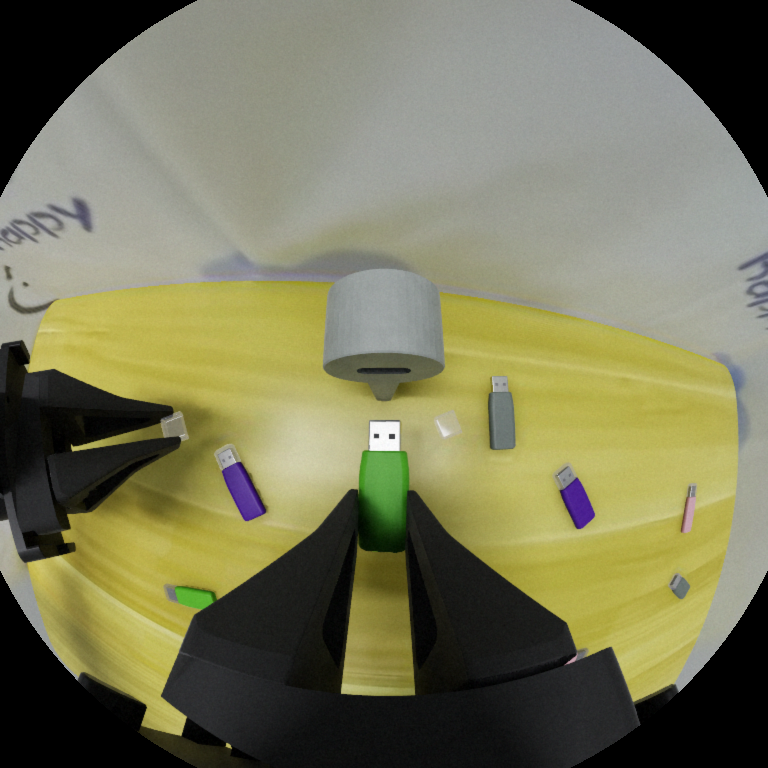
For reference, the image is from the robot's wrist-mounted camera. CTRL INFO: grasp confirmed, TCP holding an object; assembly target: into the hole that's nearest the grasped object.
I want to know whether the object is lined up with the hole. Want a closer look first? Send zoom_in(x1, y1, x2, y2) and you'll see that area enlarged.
zoom_in(270, 350, 570, 650)
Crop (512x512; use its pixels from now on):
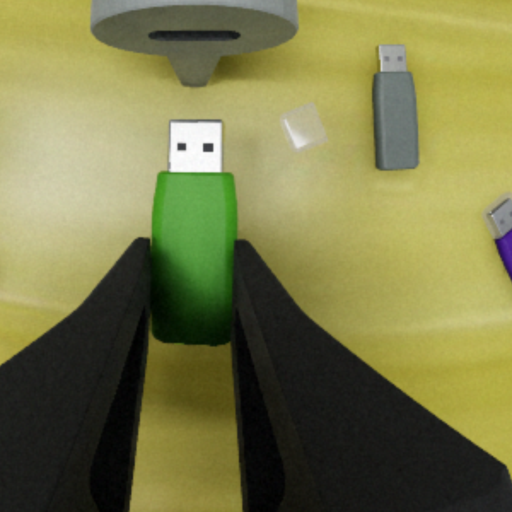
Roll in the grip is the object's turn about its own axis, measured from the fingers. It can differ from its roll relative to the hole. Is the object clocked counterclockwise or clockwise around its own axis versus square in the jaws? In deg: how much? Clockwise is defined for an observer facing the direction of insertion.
9° counterclockwise
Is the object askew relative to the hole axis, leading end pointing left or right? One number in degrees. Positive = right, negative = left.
1
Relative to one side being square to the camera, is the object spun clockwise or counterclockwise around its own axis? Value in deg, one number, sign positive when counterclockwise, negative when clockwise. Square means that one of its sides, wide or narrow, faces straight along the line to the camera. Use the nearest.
8
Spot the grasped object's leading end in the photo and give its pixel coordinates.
(197, 120)
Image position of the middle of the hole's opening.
(194, 35)
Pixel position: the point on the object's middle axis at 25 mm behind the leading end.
(194, 232)
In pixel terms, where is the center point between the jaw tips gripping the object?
(191, 259)
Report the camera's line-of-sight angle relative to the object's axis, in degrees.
85
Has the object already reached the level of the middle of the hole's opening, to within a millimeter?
no
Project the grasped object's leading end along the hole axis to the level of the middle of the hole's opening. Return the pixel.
(196, 35)
